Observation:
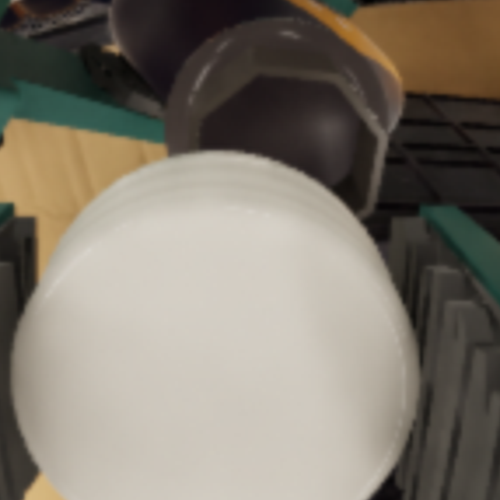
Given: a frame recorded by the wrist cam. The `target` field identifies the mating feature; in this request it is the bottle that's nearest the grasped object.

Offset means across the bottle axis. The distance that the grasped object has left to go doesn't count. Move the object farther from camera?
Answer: No

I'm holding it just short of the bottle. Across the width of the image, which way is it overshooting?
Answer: To the left.

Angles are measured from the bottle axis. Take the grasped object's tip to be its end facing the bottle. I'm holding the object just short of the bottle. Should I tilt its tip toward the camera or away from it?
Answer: Toward the camera.

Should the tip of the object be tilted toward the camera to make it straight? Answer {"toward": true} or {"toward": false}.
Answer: {"toward": true}

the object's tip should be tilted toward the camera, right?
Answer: yes
